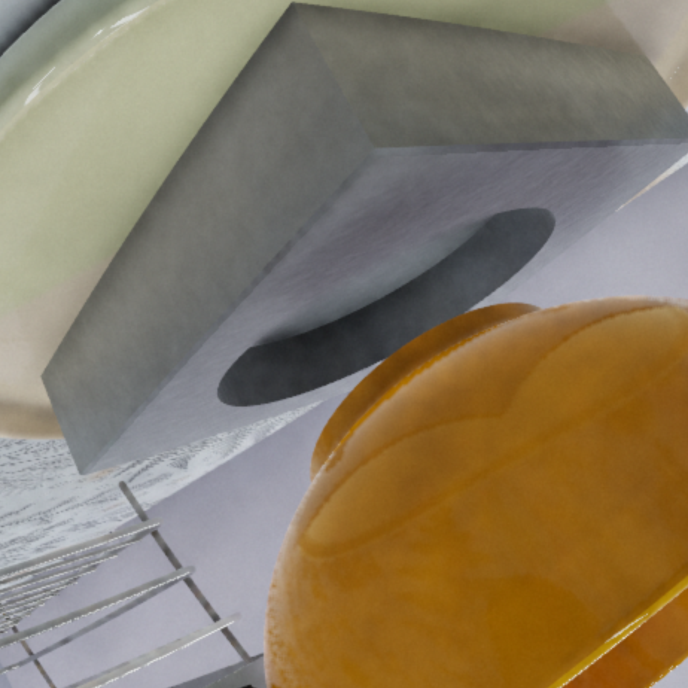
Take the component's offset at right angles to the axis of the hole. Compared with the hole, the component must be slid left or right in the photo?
Right
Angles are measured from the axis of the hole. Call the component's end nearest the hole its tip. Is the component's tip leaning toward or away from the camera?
It's leaning away from the camera.
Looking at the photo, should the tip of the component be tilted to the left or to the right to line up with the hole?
To the right.
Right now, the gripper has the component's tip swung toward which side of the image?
Left
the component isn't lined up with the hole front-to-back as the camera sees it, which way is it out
forward, toward the camera
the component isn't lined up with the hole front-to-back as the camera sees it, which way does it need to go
back, away from the camera
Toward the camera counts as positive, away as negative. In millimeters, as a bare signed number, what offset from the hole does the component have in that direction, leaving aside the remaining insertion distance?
30
